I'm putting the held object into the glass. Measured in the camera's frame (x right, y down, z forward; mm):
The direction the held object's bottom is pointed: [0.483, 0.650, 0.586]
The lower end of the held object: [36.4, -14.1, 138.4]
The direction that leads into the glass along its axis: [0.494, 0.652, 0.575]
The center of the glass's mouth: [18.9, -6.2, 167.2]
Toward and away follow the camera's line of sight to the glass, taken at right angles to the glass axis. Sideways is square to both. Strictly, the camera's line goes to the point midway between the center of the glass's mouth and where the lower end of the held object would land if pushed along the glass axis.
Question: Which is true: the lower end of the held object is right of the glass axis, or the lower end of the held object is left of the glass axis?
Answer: Right
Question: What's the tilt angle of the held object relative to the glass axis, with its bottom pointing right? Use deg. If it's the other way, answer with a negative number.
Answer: -1
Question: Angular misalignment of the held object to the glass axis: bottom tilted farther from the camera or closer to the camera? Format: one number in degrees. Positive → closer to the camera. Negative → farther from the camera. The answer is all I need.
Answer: -1
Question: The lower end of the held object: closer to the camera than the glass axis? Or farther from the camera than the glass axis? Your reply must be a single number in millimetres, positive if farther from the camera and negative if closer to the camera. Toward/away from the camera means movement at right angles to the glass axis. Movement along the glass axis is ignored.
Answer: -21
